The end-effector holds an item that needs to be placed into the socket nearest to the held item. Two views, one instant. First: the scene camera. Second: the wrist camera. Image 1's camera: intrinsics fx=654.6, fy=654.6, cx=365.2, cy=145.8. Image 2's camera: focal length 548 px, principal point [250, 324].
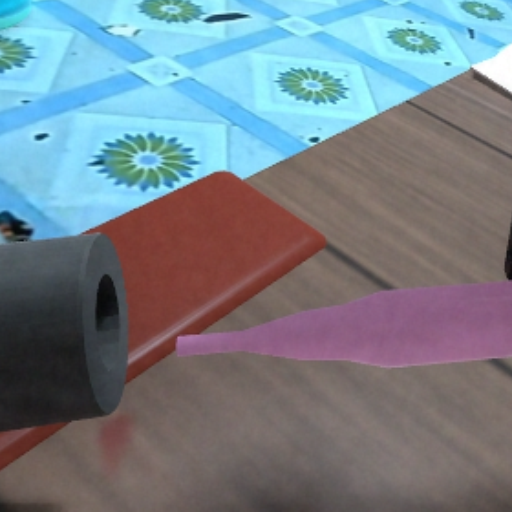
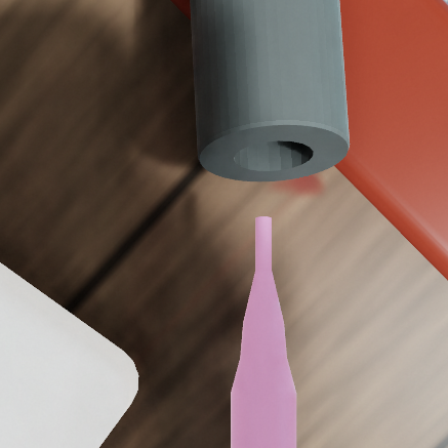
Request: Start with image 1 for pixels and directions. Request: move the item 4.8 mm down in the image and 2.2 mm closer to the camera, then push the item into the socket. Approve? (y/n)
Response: No. That move goes the wrong way. Tilt the item's tail end 3° up in the image, pivoting on its leading end. Shift the item 4.8 mm up in the image and 2.2 mm closer to the camera. Then guide it straight in.
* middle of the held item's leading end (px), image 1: [178, 346]
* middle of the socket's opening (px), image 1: [108, 321]
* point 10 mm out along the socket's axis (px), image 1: [181, 311]
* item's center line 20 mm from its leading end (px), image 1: [317, 334]
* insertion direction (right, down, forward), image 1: [-0.98, 0.10, -0.15]
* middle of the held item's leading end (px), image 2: [263, 218]
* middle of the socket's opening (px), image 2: [273, 157]
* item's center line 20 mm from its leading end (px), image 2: [263, 334]
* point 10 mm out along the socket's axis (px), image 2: [277, 216]
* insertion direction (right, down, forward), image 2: [-0.06, -1.00, 0.07]
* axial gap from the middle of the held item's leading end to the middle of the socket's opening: 8.9 mm
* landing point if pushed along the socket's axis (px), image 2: [260, 168]
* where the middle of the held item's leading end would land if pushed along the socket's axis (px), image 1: [113, 355]
